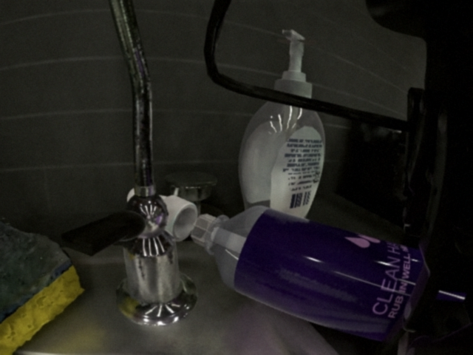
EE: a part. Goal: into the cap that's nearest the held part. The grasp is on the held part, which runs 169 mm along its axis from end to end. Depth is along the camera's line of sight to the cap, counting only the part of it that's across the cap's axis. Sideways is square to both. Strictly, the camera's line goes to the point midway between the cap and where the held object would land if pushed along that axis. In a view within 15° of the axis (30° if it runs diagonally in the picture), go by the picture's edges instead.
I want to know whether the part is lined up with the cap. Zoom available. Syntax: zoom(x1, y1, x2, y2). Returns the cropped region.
zoom(130, 110, 320, 300)
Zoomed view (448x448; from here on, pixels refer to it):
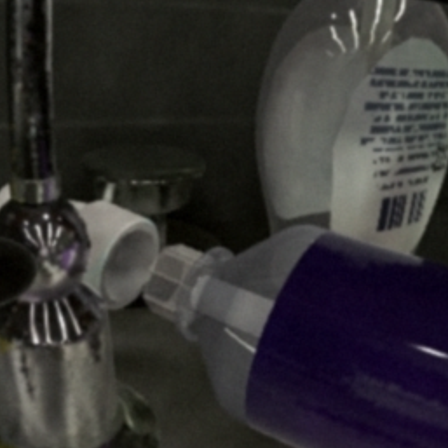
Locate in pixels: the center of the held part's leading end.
[166, 277]
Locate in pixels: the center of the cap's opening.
[130, 265]
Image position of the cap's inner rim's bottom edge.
[114, 300]
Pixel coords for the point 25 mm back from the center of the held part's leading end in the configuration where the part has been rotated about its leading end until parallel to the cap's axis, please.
[251, 316]
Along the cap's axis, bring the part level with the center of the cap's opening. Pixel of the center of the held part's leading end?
[137, 264]
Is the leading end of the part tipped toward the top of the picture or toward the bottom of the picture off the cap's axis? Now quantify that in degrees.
1 degree down
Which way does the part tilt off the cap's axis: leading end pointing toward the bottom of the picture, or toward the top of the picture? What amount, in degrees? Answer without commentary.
1 degree down
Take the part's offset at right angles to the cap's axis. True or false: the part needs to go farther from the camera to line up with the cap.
False
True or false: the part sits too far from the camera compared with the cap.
True
